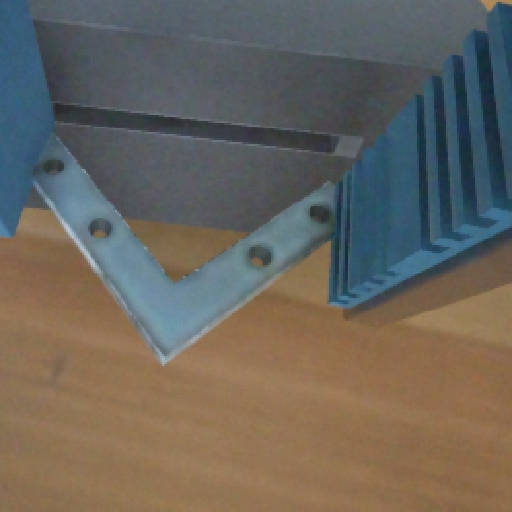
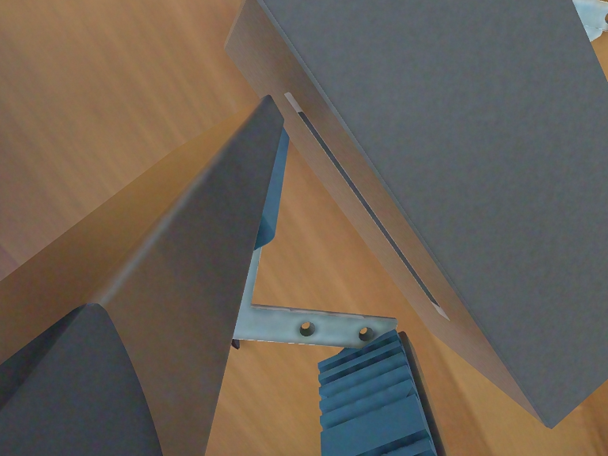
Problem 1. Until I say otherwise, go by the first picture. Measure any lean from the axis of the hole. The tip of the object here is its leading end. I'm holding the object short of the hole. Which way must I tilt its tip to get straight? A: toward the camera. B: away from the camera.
B

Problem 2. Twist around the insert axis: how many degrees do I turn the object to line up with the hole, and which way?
2°, counterclockwise

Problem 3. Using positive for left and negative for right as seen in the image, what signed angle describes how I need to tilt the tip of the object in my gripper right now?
3°

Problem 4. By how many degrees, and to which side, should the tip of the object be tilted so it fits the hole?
3° to the left

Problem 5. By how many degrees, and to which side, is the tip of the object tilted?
3° to the right
